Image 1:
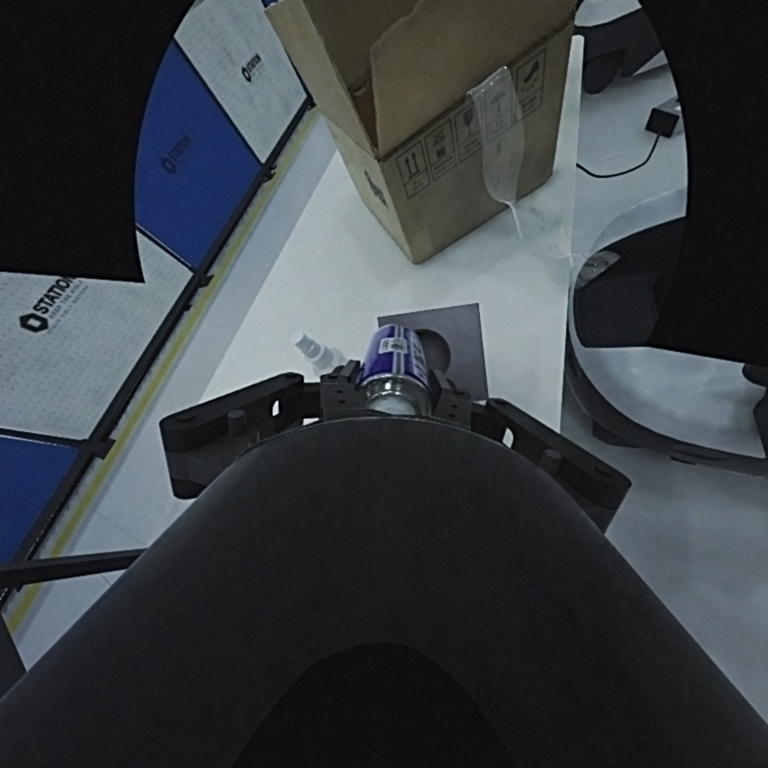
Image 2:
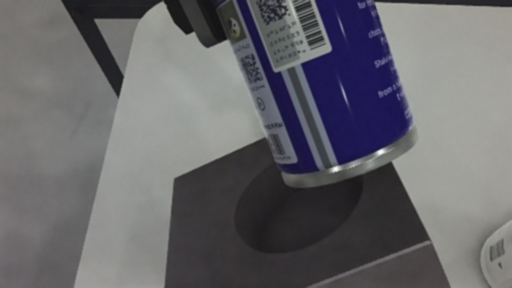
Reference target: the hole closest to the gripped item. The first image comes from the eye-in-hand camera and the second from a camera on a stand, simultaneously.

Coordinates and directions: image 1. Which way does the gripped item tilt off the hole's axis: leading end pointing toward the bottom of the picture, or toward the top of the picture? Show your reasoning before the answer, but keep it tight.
Leading end at x=394, y=350
50 mm back along its center line: x=393, y=377
If it were straight, that would be at x=394, y=344
The difference has a component of 33.1 px toward the bottom of the picture
At about 1.55 px/mm, that's 33.1 / 1.55 = 21.4 mm
Its back end leans asin(21.4 / 50) = 25° that way, so its leading end points toward the top of the picture
Final answer: up
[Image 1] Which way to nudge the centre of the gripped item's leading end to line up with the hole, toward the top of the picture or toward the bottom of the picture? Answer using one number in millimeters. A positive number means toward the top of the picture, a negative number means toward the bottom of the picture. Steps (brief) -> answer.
Leading end at x=394, y=350, hole at x=422, y=357
Gap along the axis ≈ 13.0 mm
Pushed straight in, it lands at x=394, y=351
Its miss has a component of 6.4 px toward the top of the picture
Scale that way ≈ 1.14 px/mm
Offset = 6.4 / 1.14 = 5.6 mm
Final answer: -5.6
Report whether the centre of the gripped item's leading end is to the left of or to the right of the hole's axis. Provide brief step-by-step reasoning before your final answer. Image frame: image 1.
Leading end at x=394, y=350, hole at x=422, y=357
Gap along the axis ≈ 13.0 mm
Pushed straight in, it lands at x=394, y=351
Its miss has a component of 27.6 px left
Scale that way ≈ 1.14 px/mm
Offset = 27.6 / 1.14 = 24.2 mm
Final answer: left
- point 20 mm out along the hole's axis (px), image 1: x=425, y=356
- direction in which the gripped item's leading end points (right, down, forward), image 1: [0.06, -0.48, 0.87]
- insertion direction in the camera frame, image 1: [0.04, -0.06, 1.00]
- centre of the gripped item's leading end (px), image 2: x=350, y=158
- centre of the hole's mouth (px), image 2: x=296, y=196
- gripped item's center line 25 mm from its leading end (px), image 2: x=323, y=85
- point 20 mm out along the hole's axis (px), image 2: x=272, y=156
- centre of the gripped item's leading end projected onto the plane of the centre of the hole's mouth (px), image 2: x=363, y=185
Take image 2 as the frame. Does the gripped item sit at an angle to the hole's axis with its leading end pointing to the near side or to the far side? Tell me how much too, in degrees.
24° to the near side
